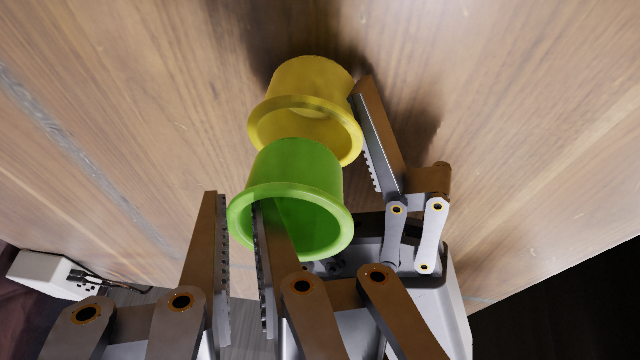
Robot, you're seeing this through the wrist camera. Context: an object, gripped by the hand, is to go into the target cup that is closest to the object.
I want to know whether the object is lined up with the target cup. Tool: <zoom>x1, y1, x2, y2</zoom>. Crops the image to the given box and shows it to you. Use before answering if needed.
<zoom>200, 30, 440, 270</zoom>
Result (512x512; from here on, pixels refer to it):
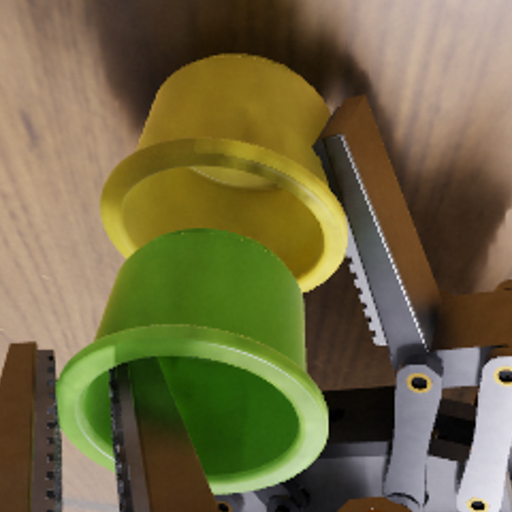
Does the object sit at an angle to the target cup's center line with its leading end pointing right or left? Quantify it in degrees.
1° left
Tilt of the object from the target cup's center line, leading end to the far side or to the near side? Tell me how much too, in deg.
11° to the far side
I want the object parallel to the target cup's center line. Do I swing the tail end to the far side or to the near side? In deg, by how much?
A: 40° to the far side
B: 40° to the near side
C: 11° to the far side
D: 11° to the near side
C
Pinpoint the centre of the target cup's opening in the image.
x=221, y=236
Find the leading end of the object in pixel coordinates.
x=210, y=291
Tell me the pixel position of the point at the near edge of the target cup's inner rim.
x=233, y=170
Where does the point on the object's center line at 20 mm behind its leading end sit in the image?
x=199, y=365
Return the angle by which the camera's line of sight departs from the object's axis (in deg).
47
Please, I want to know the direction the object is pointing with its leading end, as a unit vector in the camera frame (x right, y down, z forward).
[0.07, -0.75, 0.66]
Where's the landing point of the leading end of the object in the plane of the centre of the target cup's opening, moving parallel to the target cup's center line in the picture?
x=220, y=237
